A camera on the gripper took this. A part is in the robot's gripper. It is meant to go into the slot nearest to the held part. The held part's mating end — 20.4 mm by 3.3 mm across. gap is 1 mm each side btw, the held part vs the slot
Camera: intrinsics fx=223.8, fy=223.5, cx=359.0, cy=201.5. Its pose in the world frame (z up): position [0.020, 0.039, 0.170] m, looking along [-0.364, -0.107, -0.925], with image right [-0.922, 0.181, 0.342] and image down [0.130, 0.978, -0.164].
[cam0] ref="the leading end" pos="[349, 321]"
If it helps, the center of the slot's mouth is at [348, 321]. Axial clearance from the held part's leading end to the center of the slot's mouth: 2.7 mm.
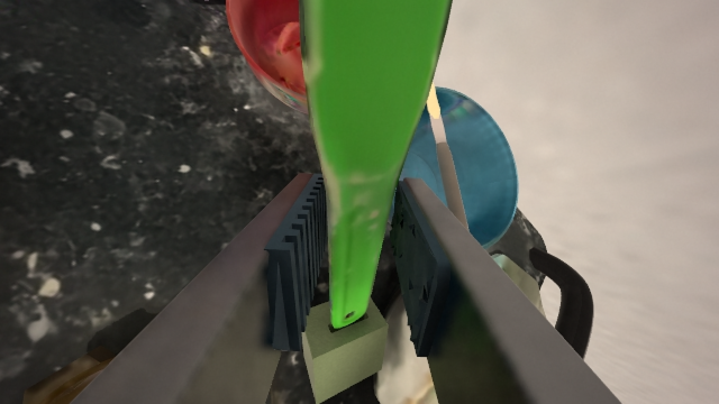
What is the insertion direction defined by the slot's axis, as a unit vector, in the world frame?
[0.00, 0.82, -0.57]
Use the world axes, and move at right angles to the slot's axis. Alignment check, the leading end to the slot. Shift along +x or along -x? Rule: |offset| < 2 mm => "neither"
neither
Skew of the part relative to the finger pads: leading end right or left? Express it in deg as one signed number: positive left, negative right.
+2.1
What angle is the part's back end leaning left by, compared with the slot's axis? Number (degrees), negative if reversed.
-1.7
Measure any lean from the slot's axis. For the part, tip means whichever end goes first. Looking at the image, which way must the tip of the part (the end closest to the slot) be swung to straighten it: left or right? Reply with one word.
right
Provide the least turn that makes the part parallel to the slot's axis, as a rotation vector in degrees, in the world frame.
[14, -2, -3]
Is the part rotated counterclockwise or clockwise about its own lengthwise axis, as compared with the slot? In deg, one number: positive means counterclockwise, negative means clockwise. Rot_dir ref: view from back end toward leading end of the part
+2.2
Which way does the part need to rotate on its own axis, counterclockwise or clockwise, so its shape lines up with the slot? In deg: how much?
2.2° clockwise
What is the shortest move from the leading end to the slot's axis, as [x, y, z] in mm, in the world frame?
[-0.6, -1.1, -1.6]
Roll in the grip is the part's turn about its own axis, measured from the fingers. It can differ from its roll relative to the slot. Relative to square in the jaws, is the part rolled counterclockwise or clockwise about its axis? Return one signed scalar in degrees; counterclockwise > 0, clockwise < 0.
+28.7
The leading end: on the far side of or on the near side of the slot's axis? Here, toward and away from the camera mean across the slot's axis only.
Near side
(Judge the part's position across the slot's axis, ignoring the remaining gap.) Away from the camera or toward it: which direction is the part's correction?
Away from the camera.
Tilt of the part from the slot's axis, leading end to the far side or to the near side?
Far side
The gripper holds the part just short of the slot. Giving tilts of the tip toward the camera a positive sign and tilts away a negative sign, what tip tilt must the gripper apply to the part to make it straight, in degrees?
+14.2°
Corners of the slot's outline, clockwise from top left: [327, 324], [364, 309], [369, 317], [330, 333]
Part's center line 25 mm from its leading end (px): [351, 298]
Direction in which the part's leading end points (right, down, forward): [-0.08, 0.76, 0.64]
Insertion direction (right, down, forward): [-0.05, 0.90, 0.44]
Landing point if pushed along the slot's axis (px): [348, 324]
